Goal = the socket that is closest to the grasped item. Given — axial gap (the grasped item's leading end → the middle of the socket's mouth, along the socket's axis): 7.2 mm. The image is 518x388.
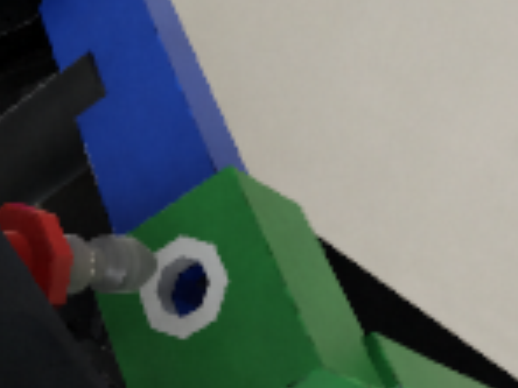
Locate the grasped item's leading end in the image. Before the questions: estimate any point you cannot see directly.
(147, 264)
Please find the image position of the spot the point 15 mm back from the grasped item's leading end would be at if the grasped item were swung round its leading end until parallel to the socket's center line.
(63, 226)
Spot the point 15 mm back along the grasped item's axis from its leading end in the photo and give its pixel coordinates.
(54, 264)
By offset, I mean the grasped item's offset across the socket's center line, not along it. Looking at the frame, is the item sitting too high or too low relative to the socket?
Too high
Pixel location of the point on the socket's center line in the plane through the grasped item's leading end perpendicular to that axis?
(146, 270)
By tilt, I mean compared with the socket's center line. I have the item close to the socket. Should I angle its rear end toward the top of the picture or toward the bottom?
Top
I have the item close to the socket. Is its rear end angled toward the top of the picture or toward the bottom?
Bottom
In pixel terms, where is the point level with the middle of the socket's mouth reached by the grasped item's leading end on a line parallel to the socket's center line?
(183, 280)
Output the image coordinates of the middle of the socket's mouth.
(182, 286)
